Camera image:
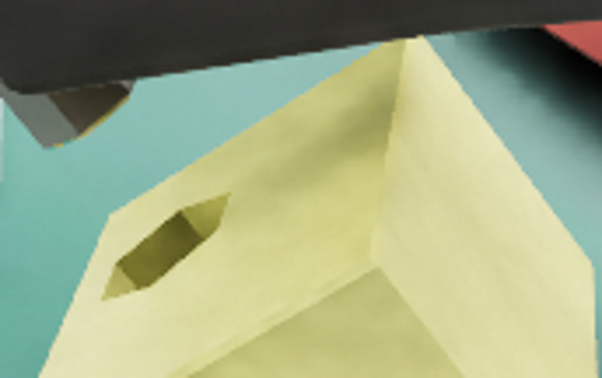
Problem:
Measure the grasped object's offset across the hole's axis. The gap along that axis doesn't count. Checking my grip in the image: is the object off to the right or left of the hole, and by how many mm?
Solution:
Right, 2.4 mm
